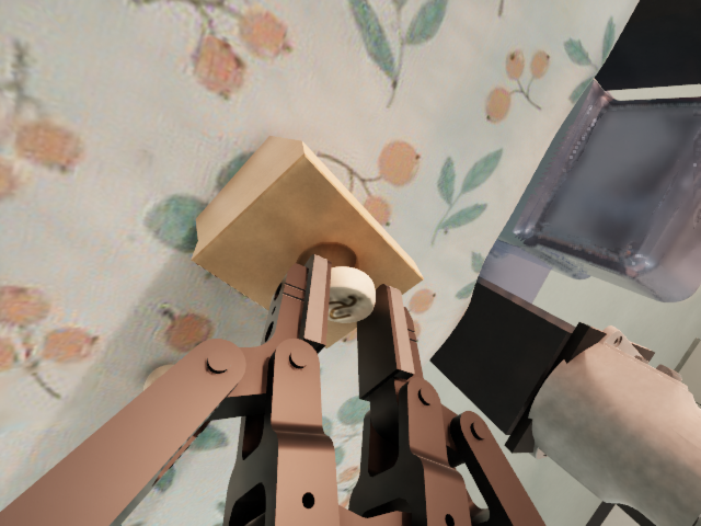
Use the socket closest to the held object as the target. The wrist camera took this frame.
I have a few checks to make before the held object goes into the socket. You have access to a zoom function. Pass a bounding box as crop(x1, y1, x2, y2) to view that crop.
crop(250, 220, 400, 370)
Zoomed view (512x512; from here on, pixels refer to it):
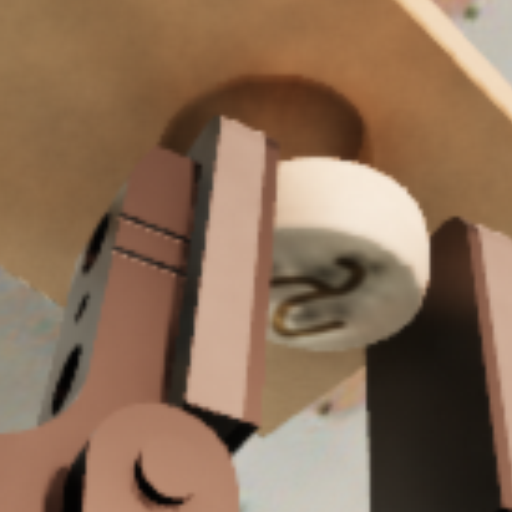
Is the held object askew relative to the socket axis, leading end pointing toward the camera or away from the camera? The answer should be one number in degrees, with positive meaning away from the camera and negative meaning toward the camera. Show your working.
If it were straight, the held object would be seen about 40° from end-on
It's seen about 51° from end-on
Its rear end leans 51 - 40 = 11° away from the camera, so its leading end points toward the camera
Answer: -11
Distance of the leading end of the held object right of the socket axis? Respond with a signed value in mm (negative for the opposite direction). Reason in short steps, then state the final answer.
Leading end at (322, 222), socket at (264, 167)
Gap along the axis ≈ 12.3 mm
Pushed straight in, it lands at (307, 160)
Its miss has a component of 43.2 px right
Scale that way ≈ 8.18 px/mm
Offset = 43.2 / 8.18 = 5.3 mm
Answer: +5.3
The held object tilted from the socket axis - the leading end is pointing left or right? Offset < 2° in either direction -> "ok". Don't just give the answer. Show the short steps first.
Leading end at (322, 222)
10 mm back along its center line: (316, 294)
If it were straight, that would be at (336, 280)
The difference has a component of 22.3 px left
At about 9.3 px/mm, that's 22.3 / 9.3 = 2.4 mm
Its rear end leans asin(2.4 / 10) = 14° that way, so its leading end points right
Answer: right
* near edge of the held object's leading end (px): (304, 153)
